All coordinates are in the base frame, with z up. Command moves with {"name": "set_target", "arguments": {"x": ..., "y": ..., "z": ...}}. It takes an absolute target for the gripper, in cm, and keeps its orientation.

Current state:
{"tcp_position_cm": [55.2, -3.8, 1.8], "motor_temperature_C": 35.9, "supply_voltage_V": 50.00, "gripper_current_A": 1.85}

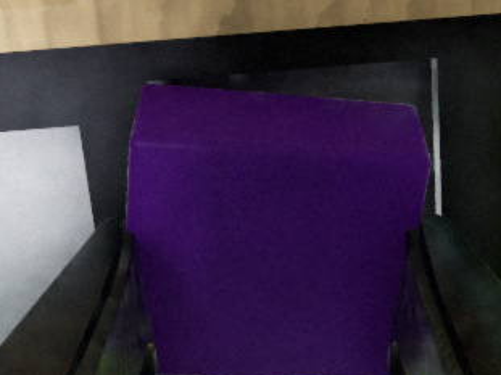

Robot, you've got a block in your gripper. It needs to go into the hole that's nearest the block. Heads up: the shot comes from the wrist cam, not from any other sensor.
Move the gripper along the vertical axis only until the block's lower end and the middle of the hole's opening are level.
{"name": "set_target", "arguments": {"x": 55.2, "y": -3.8, "z": 1.6}}
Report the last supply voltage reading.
50.00 V
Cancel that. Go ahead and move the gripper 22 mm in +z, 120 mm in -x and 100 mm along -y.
{"name": "set_target", "arguments": {"x": 43.2, "y": -13.8, "z": 4.0}}
